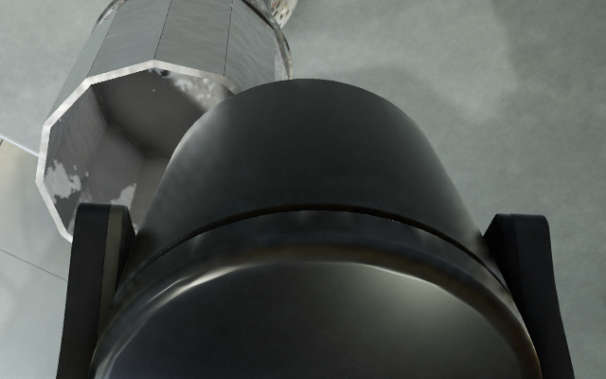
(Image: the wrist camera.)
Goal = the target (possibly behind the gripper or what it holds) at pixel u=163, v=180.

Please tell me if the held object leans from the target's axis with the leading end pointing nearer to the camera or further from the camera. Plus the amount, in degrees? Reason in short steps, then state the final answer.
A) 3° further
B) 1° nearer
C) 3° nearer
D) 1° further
If it were straight, the held object would be seen about 32° from end-on
It's seen about 35° from end-on
Its tail end leans 35 - 32 = 3° further from the camera, so its leading end points nearer to the camera
Answer: C
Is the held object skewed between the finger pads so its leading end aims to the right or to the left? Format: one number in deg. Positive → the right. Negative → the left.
-1
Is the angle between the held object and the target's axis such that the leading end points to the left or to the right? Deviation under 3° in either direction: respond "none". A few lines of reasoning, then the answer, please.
Leading end at (302, 200)
30 mm back along its center line: (310, 314)
If it were straight, that would be at (309, 306)
The difference has a component of 2.5 px to the right
At about 6.63 px/mm, that's 2.5 / 6.63 = 0.4 mm
Its tail end leans asin(0.4 / 30) = 1° that way, so its leading end points to the left
Answer: none
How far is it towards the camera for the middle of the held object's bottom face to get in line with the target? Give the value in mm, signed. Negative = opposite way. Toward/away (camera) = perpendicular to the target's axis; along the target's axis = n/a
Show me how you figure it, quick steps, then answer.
Leading end at (302, 200), target at (163, 180)
Gap along the axis ≈ 10.7 mm
Pushed straight on, it lands at (301, 171)
Its miss has a component of 20.0 px nearer to the camera
Scale that way ≈ 4.5 px/mm
Offset = 20.0 / 4.5 = 4.4 mm
Answer: -4.4
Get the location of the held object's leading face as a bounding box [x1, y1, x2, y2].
[163, 76, 442, 306]
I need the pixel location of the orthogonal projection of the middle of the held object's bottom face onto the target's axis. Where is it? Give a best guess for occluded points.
(157, 210)
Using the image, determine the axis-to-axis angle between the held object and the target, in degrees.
3
